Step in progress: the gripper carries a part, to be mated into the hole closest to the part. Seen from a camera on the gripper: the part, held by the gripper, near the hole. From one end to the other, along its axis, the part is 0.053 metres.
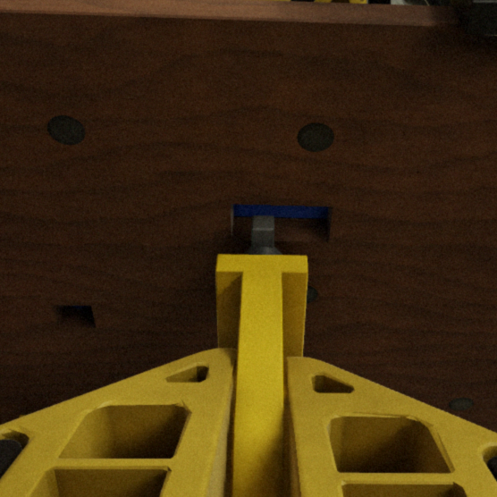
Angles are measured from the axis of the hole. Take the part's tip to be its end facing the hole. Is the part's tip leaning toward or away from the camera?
It's leaning away from the camera.
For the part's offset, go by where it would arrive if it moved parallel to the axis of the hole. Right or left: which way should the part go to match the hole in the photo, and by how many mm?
Right, 3.2 mm
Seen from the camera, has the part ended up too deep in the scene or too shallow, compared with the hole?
Too deep
